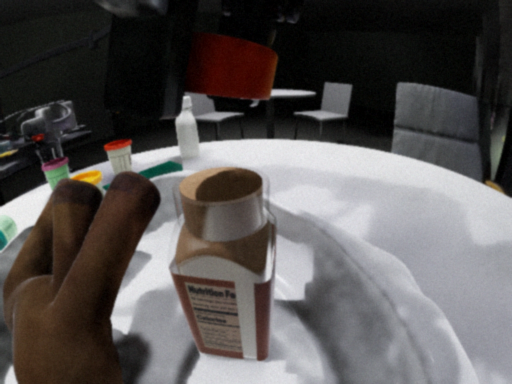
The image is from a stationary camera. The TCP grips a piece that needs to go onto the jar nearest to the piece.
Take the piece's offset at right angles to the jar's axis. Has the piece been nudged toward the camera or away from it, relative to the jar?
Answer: Toward it
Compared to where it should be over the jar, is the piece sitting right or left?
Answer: left
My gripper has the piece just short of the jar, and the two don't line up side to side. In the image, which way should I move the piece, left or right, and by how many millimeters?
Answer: Right, 3.6 mm
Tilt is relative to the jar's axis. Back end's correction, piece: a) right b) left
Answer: b
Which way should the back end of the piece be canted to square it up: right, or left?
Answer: It should be canted left.
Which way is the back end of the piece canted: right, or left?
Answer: It's canted right.
